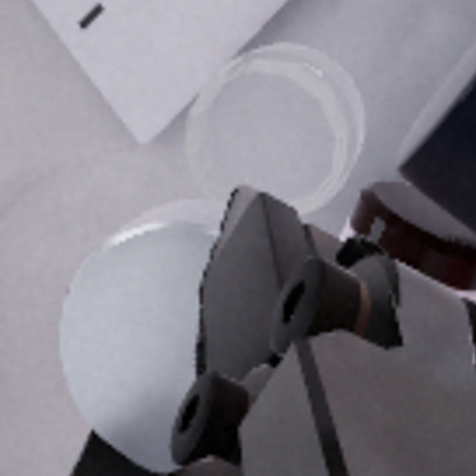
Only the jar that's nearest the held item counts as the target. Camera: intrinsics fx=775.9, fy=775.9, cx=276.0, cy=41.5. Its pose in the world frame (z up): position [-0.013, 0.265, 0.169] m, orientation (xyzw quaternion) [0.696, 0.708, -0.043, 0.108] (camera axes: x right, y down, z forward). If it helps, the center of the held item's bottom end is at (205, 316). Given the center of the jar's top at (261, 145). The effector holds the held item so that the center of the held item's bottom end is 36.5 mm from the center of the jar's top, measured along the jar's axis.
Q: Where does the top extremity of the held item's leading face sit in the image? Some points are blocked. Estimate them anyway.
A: (205, 197)
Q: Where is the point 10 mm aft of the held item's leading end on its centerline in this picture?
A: (185, 345)
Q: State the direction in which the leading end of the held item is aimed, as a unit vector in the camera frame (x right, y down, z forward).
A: [0.18, -0.04, 0.98]
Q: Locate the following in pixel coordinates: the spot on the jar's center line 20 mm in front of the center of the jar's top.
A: (234, 171)
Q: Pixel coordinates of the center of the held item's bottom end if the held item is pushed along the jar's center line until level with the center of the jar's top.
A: (261, 235)
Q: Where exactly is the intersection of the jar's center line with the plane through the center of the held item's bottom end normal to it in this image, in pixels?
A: (204, 199)
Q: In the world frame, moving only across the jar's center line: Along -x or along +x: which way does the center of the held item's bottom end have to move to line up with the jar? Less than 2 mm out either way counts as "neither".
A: -x
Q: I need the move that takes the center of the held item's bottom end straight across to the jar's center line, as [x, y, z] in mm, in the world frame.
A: [-18.0, -0.1, 0.0]
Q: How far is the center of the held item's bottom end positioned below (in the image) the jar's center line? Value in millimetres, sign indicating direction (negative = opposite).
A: 18.0
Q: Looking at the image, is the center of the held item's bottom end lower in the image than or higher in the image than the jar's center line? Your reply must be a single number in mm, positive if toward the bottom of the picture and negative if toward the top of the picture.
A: 18.0
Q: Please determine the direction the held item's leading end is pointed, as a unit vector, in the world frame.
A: [0.05, -0.03, -1.00]
